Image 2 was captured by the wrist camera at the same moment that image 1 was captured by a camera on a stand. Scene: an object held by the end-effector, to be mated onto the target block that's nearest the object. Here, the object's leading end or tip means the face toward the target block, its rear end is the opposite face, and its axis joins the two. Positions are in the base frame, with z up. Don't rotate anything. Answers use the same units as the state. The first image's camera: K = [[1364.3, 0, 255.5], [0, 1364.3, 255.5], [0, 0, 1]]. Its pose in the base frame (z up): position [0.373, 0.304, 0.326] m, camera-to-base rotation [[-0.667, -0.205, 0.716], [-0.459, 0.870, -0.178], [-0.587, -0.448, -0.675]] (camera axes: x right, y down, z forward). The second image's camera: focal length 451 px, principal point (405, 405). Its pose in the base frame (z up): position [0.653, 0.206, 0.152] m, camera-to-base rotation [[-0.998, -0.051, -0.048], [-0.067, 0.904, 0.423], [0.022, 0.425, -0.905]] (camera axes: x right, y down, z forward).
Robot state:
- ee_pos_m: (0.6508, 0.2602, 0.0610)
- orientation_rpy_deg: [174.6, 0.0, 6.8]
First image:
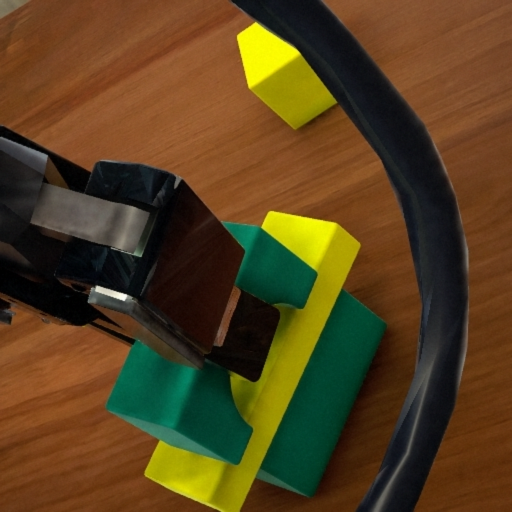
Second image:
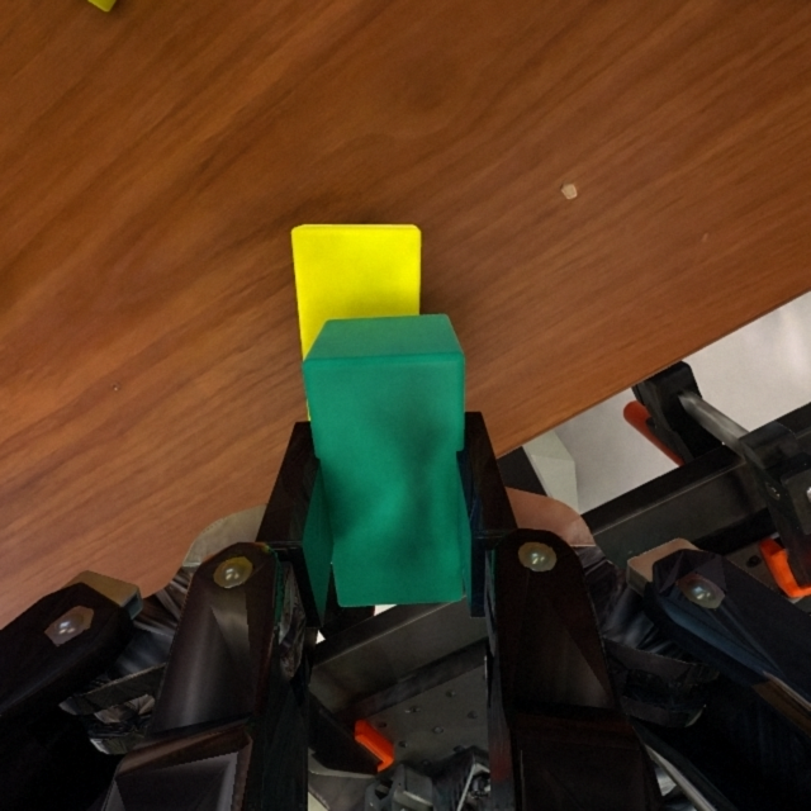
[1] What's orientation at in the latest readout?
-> [174.6, 0.0, 6.8]
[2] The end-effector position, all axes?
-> (0.6508, 0.2602, 0.0610)
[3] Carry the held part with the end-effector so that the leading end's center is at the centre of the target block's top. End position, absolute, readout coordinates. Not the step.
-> (0.6593, 0.2570, 0.0570)
